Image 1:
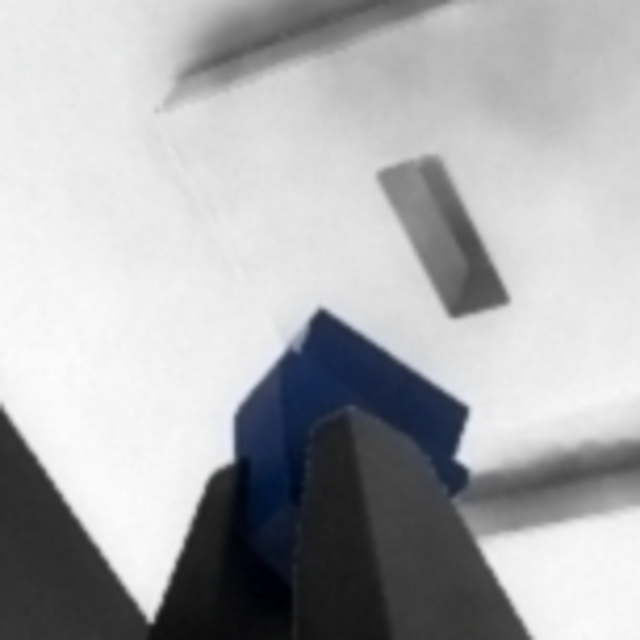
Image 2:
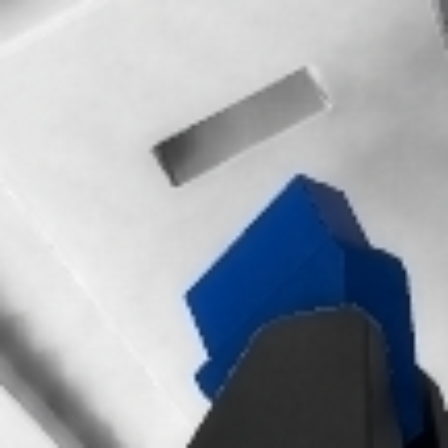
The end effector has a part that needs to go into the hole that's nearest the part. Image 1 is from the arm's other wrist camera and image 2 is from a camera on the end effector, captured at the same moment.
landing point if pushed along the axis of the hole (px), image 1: (424, 273)
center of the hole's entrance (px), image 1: (443, 238)
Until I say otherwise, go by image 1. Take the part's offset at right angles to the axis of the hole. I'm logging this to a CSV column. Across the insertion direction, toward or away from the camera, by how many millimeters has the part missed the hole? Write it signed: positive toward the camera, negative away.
-5
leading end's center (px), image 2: (262, 244)
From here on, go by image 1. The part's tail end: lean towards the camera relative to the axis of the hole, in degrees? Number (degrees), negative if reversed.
0
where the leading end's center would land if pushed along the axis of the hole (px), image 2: (202, 119)
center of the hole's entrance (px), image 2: (242, 127)
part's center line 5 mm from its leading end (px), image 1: (366, 407)
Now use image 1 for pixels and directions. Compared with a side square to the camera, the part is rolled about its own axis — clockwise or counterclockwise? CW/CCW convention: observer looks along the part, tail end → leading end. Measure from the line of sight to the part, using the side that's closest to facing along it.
clockwise
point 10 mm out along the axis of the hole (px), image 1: (421, 289)
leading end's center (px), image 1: (379, 377)
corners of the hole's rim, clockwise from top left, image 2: (150, 147), (313, 63), (332, 108), (175, 189)
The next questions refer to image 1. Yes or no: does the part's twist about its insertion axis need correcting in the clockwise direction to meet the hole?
Yes
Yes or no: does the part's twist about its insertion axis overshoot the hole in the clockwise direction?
No
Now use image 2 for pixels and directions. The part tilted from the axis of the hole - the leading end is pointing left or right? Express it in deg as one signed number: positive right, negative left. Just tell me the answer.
1
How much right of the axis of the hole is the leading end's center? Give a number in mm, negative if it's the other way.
-4
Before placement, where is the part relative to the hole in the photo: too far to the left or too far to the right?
It's too far to the left.
